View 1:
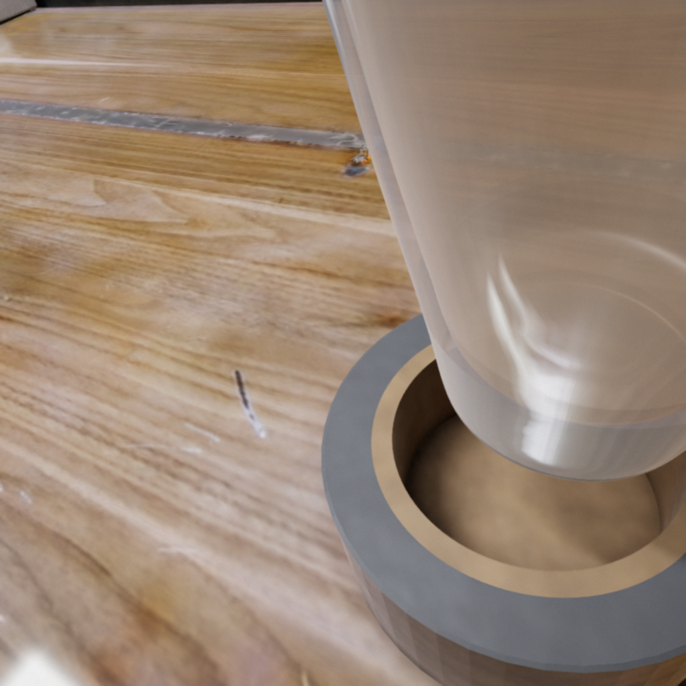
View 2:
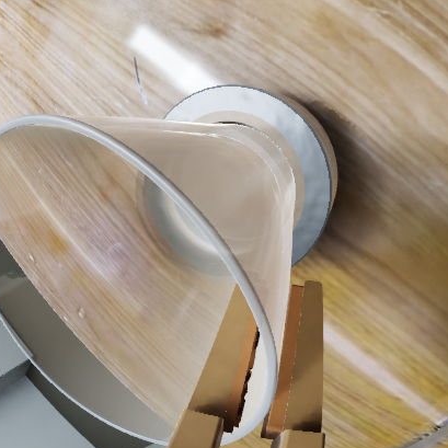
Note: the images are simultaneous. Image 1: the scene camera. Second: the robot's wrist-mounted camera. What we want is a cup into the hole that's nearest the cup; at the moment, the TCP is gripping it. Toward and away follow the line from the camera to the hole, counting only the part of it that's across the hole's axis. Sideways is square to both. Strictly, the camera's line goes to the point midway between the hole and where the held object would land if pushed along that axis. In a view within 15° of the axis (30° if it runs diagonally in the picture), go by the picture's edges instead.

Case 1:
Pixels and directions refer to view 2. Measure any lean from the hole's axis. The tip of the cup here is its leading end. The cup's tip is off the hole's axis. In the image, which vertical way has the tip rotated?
Up
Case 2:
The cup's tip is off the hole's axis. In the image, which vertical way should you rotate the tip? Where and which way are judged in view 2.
Down
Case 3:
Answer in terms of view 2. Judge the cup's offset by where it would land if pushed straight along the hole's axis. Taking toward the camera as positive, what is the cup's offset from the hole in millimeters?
11 mm
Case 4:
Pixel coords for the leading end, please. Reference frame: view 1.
(567, 369)
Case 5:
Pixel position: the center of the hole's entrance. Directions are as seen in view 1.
(531, 432)
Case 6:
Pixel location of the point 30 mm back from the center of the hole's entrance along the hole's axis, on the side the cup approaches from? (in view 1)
(540, 351)
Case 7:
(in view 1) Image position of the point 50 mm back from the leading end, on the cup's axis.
(613, 200)
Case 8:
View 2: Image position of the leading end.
(234, 185)
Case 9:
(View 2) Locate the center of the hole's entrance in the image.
(228, 188)
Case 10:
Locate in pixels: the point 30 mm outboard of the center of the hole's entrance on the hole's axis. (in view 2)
(203, 201)
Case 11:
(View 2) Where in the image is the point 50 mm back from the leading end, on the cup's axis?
(185, 228)
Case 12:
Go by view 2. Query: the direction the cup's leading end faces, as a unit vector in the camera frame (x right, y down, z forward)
[0.38, -0.22, 0.90]
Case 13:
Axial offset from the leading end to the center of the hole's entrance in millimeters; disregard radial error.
16 mm
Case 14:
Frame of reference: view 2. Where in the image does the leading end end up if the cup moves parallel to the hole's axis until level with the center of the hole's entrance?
(245, 179)
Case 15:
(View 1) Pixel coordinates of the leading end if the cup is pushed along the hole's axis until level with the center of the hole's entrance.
(560, 409)
